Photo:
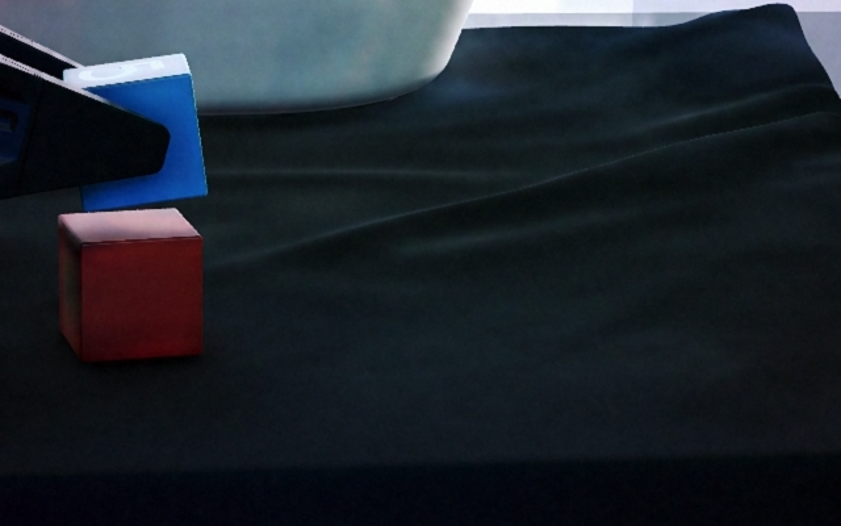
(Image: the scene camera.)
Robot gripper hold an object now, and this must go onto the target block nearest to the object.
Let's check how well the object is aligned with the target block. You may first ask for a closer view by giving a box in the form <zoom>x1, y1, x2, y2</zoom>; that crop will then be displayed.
<zoom>40, 0, 310, 270</zoom>
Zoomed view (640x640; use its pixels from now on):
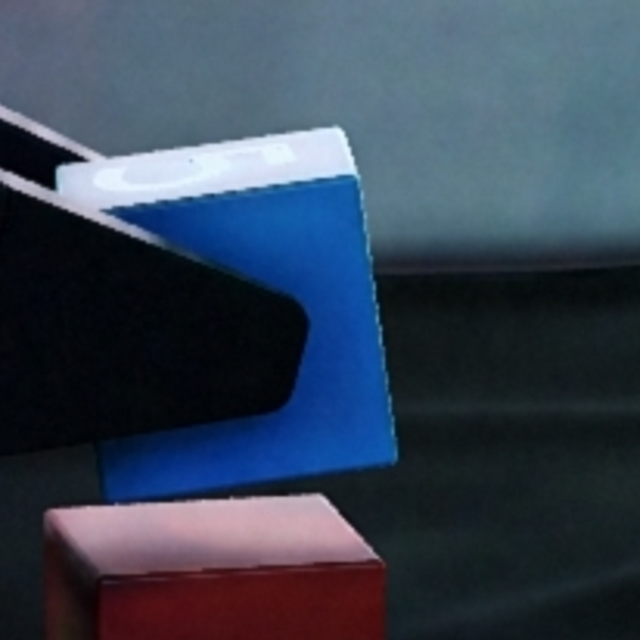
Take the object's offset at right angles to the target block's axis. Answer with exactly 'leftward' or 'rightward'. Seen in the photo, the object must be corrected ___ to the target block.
leftward
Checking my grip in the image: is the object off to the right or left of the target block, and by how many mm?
Right, 3 mm
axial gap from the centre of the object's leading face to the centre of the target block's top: 9 mm
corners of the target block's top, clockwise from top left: (40, 505), (324, 490), (388, 562), (94, 577)
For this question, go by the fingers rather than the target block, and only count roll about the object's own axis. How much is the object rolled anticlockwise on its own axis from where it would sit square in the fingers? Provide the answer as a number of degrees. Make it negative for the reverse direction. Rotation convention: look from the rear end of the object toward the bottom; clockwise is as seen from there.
-2
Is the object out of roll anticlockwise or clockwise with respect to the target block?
clockwise
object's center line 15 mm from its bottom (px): (224, 312)
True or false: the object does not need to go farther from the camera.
False
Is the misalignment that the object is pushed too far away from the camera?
No
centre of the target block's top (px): (212, 533)
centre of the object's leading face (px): (245, 455)
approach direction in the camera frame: [-0.02, 0.97, 0.26]
